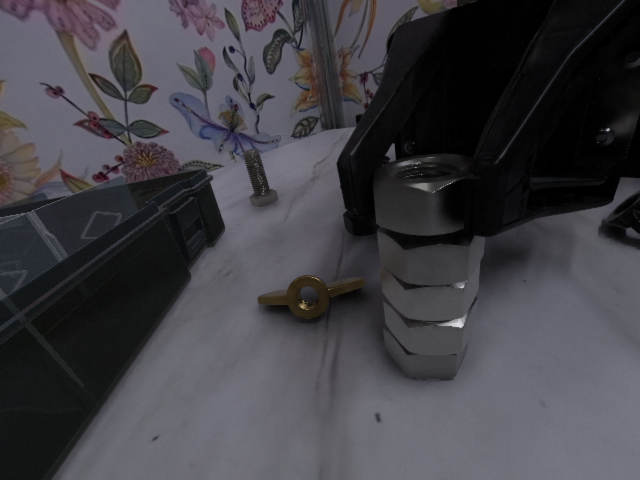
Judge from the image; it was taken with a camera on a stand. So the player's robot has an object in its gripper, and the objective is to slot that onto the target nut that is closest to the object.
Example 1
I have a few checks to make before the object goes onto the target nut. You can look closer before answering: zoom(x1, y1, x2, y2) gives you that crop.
zoom(320, 120, 560, 360)
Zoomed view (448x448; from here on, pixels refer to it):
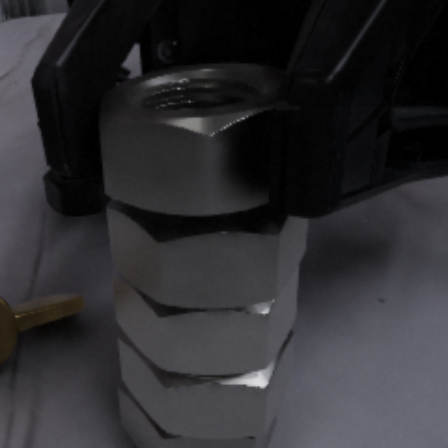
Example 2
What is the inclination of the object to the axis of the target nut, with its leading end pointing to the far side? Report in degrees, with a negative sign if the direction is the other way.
1
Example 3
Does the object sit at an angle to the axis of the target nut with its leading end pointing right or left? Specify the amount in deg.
1° left
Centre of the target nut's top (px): (203, 189)
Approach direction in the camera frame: [0.19, 0.87, 0.45]
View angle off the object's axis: 65°
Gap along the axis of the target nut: 2.7 mm
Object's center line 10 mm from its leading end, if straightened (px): (194, 103)
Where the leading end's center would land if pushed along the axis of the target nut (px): (197, 194)
